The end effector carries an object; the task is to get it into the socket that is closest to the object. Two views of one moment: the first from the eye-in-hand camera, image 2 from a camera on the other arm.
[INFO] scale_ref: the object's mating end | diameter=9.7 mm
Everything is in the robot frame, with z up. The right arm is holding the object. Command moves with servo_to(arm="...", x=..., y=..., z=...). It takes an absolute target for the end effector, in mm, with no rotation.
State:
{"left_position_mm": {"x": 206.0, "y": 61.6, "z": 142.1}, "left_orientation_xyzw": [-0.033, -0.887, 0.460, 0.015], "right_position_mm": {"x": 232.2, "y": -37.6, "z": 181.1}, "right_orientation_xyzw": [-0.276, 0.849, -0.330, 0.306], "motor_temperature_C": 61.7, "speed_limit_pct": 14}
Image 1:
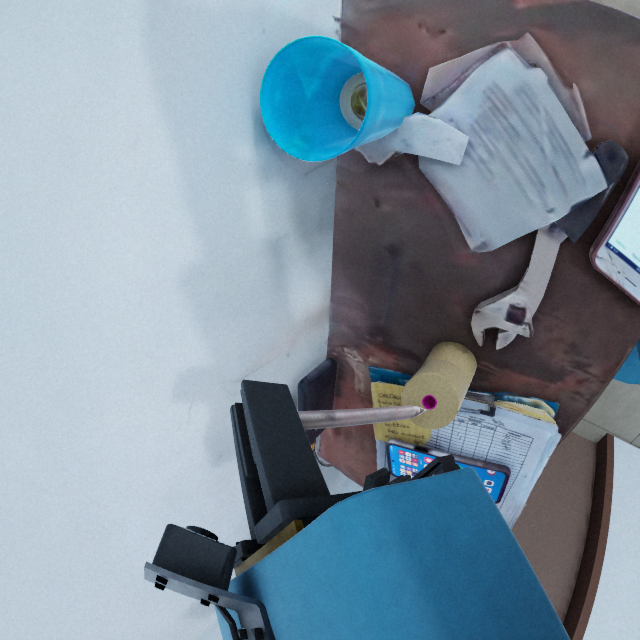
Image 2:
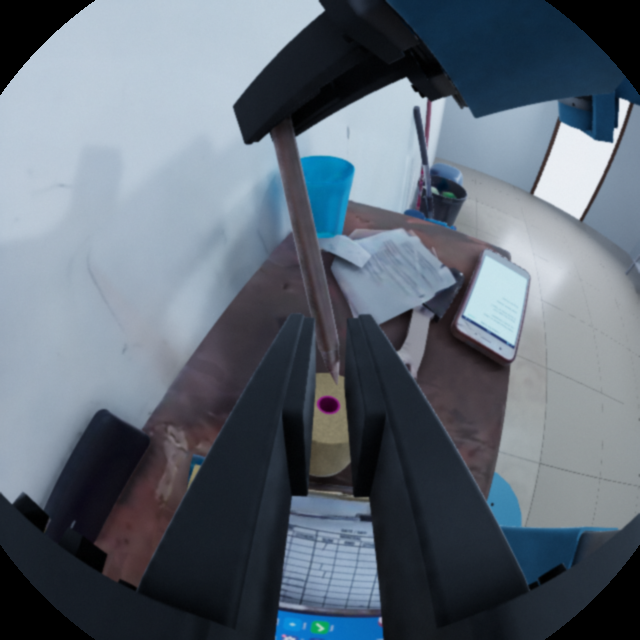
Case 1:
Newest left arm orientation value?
[-0.033, -0.887, 0.460, 0.015]
